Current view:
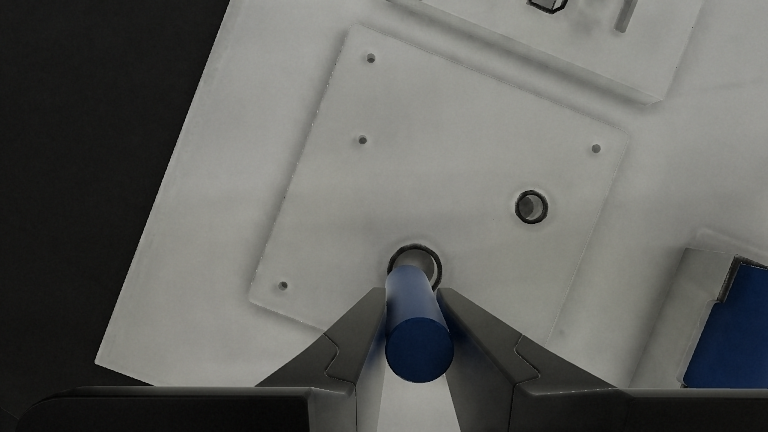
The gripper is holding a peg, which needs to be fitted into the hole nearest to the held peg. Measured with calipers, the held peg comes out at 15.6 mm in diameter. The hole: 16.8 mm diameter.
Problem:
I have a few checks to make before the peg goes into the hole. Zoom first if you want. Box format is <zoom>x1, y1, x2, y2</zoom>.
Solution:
<zoom>340, 200, 500, 360</zoom>
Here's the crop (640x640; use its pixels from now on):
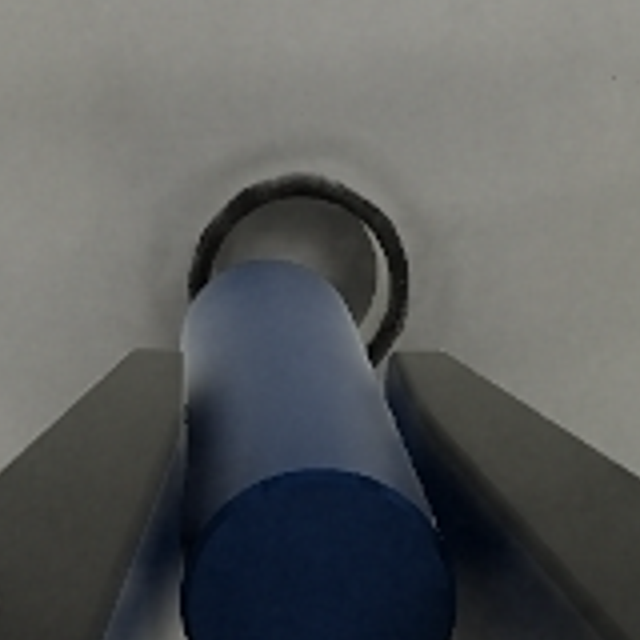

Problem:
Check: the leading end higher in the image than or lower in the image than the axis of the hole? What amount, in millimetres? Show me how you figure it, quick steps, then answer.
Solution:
Leading end at [268, 342], hole at [300, 287]
Gap along the axis ≈ 4.9 mm
Pushed straight in, it lands at [263, 330]
Its miss has a component of 43.0 px down in the image
Scale that way ≈ 10.67 px/mm
Offset = 43.0 / 10.67 = 4.0 mm
So: Lower, 4.0 mm

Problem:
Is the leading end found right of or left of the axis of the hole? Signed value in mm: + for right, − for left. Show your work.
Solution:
Leading end at [268, 342], hole at [300, 287]
Gap along the axis ≈ 4.9 mm
Pushed straight in, it lands at [263, 330]
Its miss has a component of 36.2 px left
Scale that way ≈ 10.71 px/mm
Offset = 36.2 / 10.71 = 3.4 mm
So: -3.4

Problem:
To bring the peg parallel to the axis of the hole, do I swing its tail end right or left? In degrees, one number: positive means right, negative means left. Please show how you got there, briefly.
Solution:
Leading end at [268, 342]
30 mm back along its center line: [293, 473]
If it were straight, that would be at [303, 440]
The difference has a component of 9.5 px left
At about 14.48 px/mm, that's 9.5 / 14.48 = 0.7 mm
Its tail end leans asin(0.7 / 30) = 1° that way, so its leading end points right
So: 1

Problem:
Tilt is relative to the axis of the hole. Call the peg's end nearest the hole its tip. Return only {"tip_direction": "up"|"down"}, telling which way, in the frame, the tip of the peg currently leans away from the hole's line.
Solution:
{"tip_direction": "up"}
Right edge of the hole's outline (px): [391, 287]
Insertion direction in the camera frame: [-0.02, -0.03, 1.00]
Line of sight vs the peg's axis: 17°
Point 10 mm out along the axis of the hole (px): [312, 309]
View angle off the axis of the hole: 12°
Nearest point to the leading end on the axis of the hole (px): [305, 297]
